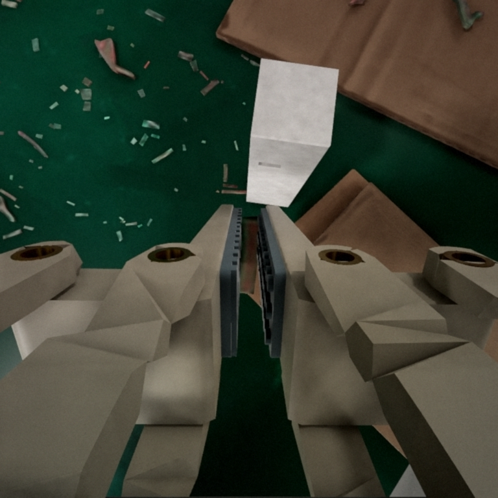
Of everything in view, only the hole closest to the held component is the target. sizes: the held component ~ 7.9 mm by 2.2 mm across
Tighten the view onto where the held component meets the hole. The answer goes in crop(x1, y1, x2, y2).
crop(180, 140, 340, 300)
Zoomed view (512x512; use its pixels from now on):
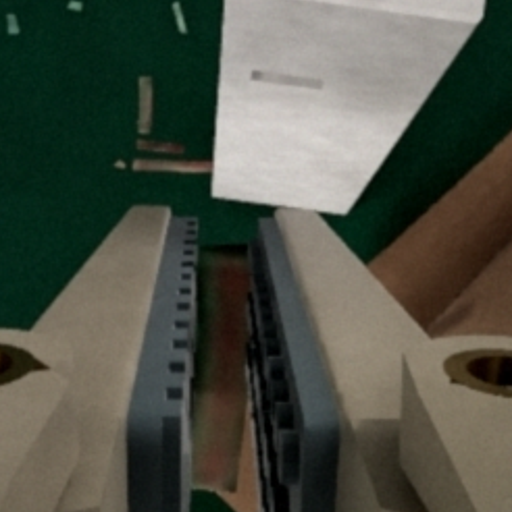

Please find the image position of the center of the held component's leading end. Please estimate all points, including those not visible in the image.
[234, 240]

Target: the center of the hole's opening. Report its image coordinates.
[287, 80]

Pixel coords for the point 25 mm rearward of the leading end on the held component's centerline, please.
[210, 450]

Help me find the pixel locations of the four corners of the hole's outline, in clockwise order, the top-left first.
[252, 70], [325, 80], [322, 89], [250, 80]

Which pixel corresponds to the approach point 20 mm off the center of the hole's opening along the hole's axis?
[266, 246]

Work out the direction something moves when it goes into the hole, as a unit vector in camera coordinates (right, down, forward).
[0.13, -0.99, 0.09]

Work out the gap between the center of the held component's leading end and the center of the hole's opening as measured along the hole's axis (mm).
19.1 mm

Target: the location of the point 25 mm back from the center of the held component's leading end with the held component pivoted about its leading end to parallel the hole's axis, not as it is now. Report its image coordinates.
[206, 449]

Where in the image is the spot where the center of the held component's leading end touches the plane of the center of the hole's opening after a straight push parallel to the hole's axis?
[254, 86]

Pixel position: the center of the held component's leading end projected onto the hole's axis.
[267, 238]

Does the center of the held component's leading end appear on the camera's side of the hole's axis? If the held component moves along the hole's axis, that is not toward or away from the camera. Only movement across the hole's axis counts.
No

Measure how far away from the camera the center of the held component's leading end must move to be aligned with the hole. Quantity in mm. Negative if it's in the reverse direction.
-3.1

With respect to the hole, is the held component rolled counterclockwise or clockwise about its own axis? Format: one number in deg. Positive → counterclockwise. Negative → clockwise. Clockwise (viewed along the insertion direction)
+3

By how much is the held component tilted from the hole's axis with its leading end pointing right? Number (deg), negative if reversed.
-1

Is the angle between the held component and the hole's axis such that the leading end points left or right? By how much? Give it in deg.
Left, 1°

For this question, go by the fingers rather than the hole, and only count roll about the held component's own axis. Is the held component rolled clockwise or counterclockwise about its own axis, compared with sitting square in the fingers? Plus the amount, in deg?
Counterclockwise, 3°

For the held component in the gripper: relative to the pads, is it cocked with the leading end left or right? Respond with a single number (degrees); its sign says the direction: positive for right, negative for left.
+6

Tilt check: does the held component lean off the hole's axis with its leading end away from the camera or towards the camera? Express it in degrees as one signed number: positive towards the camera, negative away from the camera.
0
